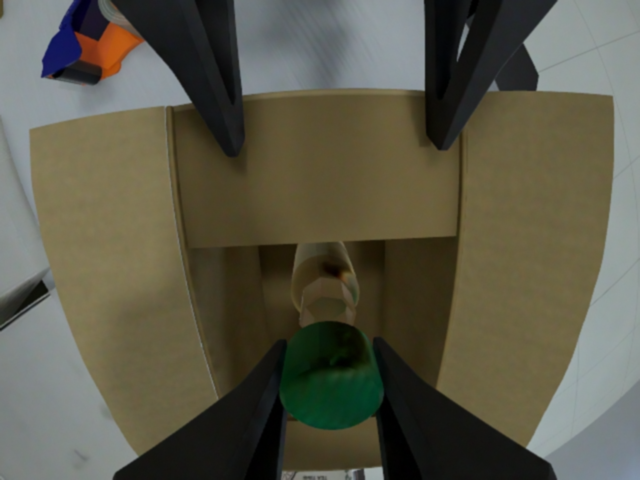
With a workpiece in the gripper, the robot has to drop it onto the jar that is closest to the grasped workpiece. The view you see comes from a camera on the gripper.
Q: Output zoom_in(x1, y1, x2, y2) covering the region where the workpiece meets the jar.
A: zoom_in(220, 240, 430, 450)
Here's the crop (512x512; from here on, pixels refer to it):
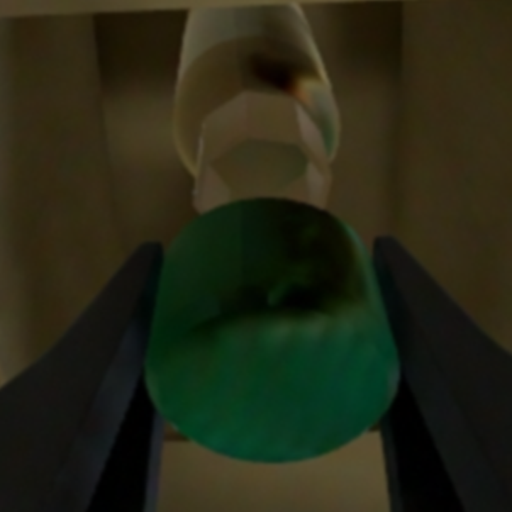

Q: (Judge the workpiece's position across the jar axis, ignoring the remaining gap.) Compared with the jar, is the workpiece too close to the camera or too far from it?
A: Too close

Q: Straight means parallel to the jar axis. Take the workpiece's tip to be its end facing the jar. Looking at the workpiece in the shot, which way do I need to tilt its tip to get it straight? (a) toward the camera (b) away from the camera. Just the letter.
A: a

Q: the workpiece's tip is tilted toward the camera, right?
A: no

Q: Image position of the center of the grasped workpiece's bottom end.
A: (267,287)

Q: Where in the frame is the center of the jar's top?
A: (262,192)

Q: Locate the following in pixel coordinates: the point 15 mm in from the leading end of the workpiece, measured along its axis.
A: (269,351)

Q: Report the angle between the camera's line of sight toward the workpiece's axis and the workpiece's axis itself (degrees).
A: 35

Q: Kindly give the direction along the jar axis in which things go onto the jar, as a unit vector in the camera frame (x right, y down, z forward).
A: [-0.01, -0.28, 0.96]

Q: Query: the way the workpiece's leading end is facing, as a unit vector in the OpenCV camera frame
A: [0.02, -0.23, 0.97]

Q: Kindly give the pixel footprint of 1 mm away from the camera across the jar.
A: 4.5

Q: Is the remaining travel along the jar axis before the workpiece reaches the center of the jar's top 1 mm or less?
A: No

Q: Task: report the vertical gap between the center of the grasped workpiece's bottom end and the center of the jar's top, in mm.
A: 33

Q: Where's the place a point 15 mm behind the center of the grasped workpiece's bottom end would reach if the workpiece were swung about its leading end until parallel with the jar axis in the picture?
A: (272,356)
